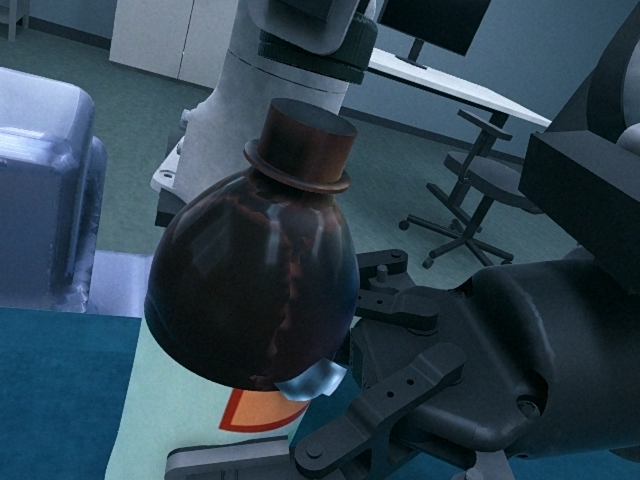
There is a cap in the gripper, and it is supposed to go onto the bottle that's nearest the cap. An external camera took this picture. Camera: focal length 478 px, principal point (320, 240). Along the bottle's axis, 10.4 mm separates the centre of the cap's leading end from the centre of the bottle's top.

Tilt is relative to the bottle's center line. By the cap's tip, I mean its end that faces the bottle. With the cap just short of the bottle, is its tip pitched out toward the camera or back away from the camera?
Out toward the camera
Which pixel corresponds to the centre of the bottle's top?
(315, 115)
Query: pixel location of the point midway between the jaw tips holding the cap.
(310, 22)
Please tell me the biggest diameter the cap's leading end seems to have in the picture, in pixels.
108 px
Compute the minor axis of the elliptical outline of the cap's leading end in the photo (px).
3 px
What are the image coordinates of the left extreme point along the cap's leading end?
(257, 55)
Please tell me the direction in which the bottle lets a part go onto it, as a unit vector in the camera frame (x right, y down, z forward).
[-0.34, 0.83, 0.45]
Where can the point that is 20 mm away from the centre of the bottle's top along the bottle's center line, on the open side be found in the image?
(341, 41)
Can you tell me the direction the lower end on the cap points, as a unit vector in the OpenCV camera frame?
[-0.26, 0.92, 0.30]
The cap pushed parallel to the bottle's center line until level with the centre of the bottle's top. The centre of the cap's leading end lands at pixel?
(297, 107)
